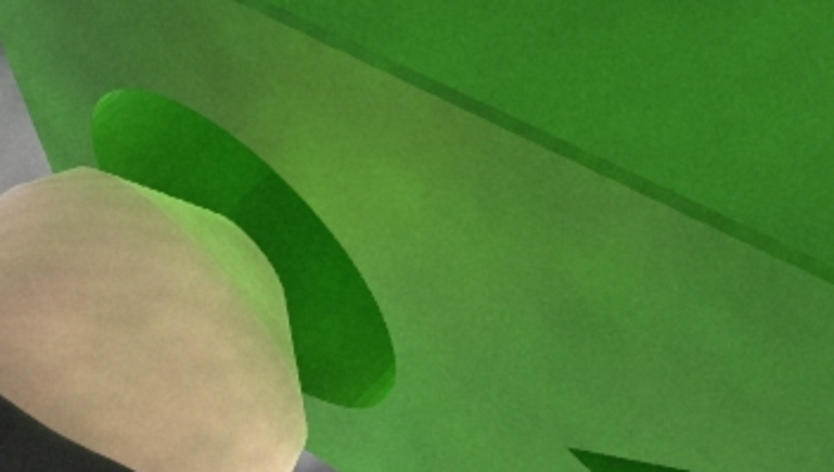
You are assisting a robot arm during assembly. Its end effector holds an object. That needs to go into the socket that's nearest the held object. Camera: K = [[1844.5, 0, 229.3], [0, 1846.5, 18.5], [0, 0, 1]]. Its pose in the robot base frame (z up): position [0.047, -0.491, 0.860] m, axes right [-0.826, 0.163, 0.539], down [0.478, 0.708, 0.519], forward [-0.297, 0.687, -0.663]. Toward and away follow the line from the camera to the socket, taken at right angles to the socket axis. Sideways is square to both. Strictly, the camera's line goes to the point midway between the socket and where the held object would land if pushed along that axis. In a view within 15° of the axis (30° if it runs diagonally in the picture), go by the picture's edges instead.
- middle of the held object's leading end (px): (242, 260)
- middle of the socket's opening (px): (236, 252)
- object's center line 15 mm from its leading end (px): (95, 384)
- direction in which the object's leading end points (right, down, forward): [0.73, -0.56, 0.40]
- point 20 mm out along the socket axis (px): (55, 425)
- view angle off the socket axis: 68°
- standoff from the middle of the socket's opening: 1.6 mm
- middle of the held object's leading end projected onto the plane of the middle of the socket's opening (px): (256, 246)
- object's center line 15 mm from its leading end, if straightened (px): (105, 392)
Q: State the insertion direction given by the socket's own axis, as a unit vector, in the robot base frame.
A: [-0.97, 0.00, -0.24]
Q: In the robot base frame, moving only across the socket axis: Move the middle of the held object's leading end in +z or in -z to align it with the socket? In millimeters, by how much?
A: -z, 2.7 mm
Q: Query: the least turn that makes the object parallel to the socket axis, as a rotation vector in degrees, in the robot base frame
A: [0, -4, 0]
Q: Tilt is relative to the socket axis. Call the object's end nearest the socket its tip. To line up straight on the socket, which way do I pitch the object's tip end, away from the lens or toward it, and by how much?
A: Away from the lens, 3°
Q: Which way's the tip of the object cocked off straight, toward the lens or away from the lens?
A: Toward
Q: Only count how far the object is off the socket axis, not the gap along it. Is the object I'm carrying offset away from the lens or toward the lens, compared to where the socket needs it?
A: It's offset toward the lens.
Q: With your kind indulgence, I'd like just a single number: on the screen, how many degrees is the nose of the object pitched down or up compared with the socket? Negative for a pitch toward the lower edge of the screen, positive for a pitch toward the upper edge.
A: -4°
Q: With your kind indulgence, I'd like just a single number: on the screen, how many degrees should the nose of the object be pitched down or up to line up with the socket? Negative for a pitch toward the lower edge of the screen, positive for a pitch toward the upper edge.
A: +4°
